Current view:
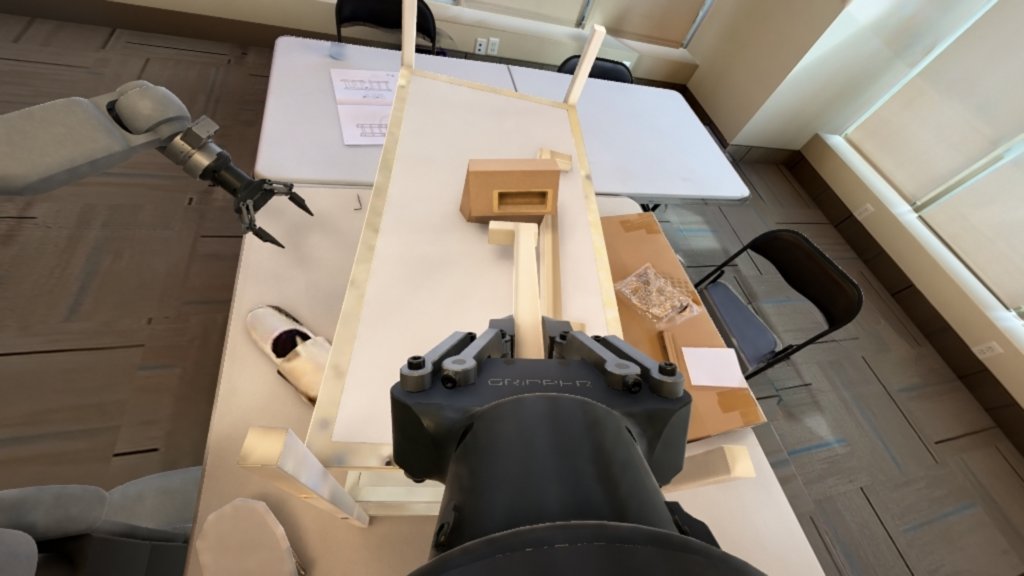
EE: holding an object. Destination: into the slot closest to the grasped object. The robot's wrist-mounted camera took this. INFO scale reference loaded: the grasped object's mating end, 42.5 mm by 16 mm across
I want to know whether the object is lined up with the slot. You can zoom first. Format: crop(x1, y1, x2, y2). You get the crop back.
crop(400, 180, 630, 410)
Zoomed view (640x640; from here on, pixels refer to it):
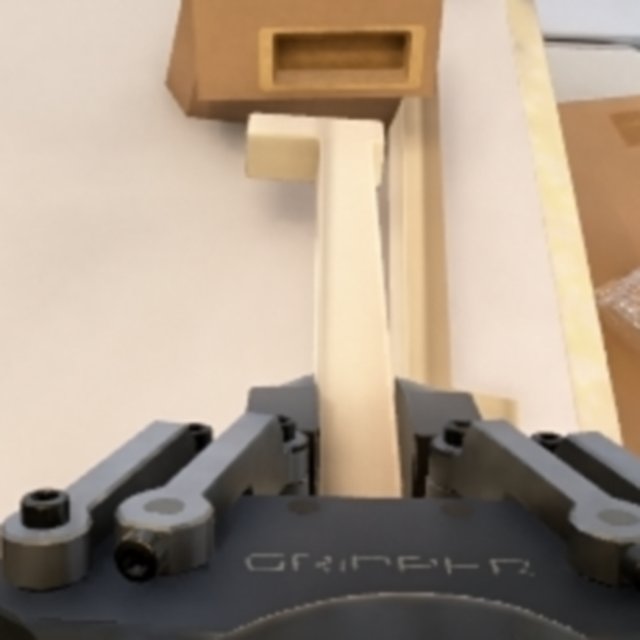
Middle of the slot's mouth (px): [341, 58]
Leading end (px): [314, 139]
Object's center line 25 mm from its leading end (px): [314, 173]
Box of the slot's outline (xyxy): [272, 30, 412, 85]
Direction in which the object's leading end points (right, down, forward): [0.01, -0.54, 0.84]
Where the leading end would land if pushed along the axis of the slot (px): [311, 118]
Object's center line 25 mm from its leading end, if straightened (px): [320, 177]
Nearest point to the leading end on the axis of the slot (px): [346, 77]
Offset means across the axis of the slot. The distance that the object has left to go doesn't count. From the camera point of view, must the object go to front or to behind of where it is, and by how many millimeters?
To front, 18.9 mm
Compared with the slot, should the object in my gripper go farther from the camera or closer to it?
It should go closer to the camera.
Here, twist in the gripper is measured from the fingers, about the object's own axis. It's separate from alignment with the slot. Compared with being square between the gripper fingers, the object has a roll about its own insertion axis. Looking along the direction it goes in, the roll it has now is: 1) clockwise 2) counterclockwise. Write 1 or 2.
1
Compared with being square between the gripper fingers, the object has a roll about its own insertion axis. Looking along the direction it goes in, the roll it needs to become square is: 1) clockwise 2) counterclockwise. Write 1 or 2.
2
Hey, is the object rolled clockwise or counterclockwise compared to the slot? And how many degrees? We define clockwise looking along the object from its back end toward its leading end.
3° clockwise
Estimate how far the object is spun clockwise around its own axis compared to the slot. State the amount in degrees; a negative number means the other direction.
+3
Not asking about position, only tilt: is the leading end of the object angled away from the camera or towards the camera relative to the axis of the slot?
Away
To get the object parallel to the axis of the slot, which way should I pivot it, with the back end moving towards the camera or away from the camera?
Away
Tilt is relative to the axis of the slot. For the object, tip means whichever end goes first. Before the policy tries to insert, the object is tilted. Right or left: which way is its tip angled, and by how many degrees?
Right, 4 degrees
